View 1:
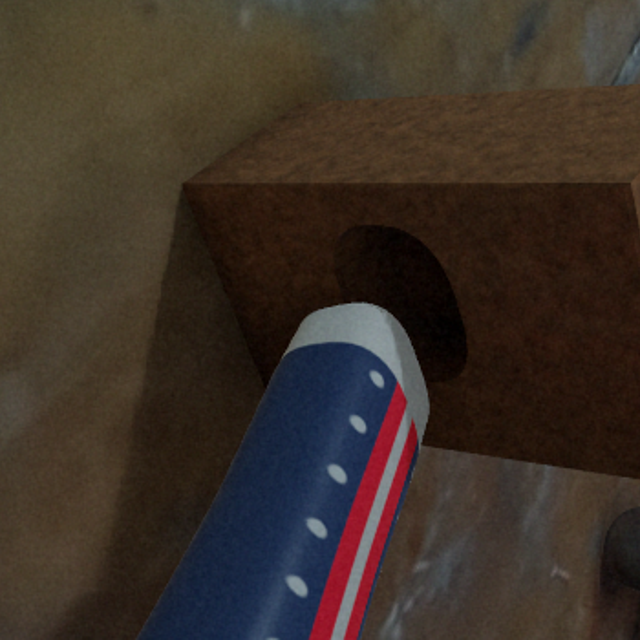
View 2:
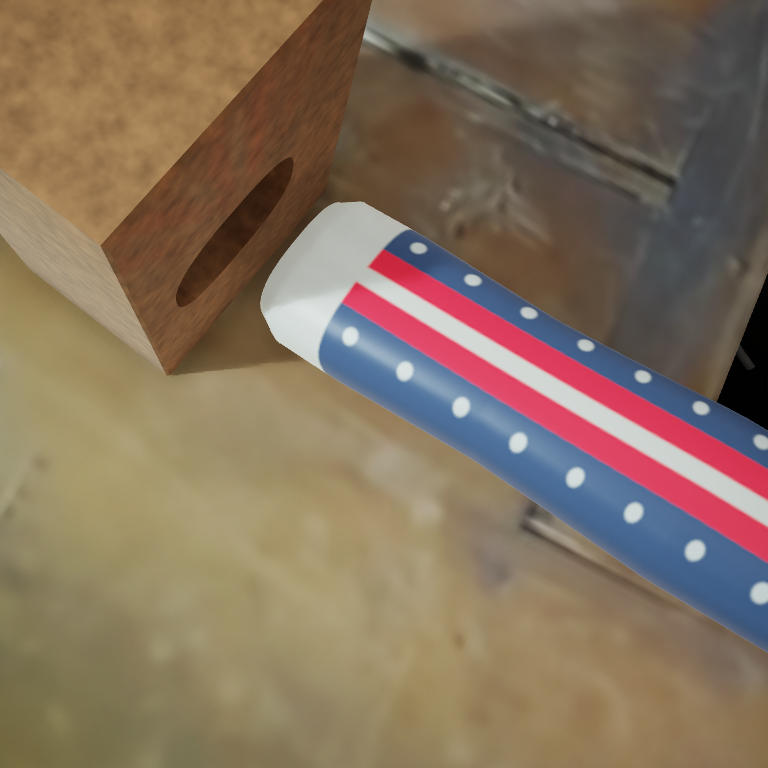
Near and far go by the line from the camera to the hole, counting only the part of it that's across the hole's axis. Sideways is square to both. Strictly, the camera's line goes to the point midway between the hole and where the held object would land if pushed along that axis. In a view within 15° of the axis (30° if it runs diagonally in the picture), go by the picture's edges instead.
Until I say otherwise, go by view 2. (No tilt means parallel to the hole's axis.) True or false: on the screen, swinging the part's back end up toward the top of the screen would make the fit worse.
True
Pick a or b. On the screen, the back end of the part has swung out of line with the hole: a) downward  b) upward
b
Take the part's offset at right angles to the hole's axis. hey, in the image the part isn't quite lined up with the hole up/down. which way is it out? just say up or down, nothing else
up
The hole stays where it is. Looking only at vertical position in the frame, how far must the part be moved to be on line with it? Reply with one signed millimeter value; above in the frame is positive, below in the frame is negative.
-3.7 mm
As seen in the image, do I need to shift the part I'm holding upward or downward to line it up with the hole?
downward
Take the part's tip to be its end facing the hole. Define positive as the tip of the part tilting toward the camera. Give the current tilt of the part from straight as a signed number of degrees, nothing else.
-19
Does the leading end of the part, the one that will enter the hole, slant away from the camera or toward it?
away
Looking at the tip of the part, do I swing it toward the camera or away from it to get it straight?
Toward
